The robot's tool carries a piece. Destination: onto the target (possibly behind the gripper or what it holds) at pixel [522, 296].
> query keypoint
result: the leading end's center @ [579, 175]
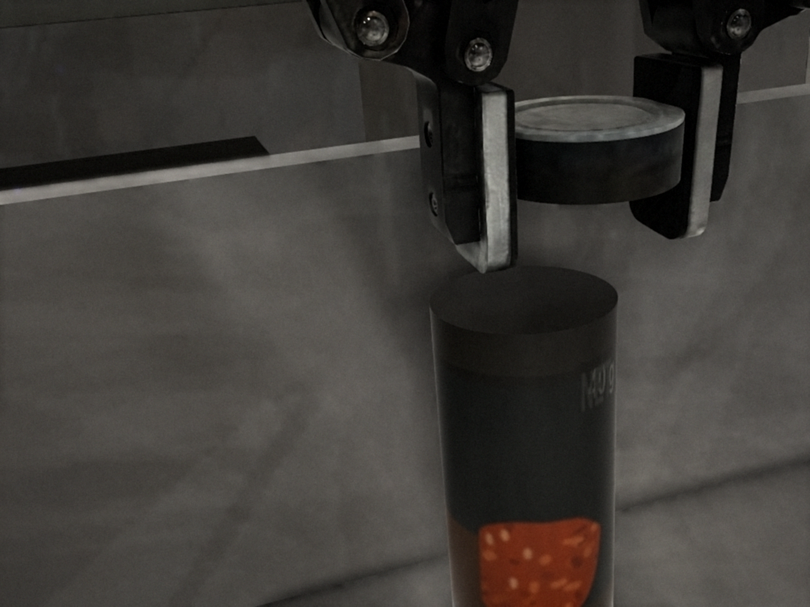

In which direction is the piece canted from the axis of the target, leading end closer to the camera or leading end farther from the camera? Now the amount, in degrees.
Farther, 2 deg

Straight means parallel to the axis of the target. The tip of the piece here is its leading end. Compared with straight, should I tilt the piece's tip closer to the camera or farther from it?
Closer to the camera.

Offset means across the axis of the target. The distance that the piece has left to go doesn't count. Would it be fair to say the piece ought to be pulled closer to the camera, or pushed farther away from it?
pulled

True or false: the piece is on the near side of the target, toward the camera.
False

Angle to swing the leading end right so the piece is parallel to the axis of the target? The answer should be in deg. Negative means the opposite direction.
1

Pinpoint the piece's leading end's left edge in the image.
[482, 177]

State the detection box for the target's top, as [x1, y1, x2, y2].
[429, 265, 617, 334]

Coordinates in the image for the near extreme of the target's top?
[519, 335]

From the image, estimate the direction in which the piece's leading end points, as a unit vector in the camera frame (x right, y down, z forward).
[0.06, 0.91, 0.41]

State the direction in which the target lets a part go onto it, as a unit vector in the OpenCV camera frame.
[0.08, 0.93, 0.37]

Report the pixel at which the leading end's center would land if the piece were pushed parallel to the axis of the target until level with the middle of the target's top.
[579, 283]
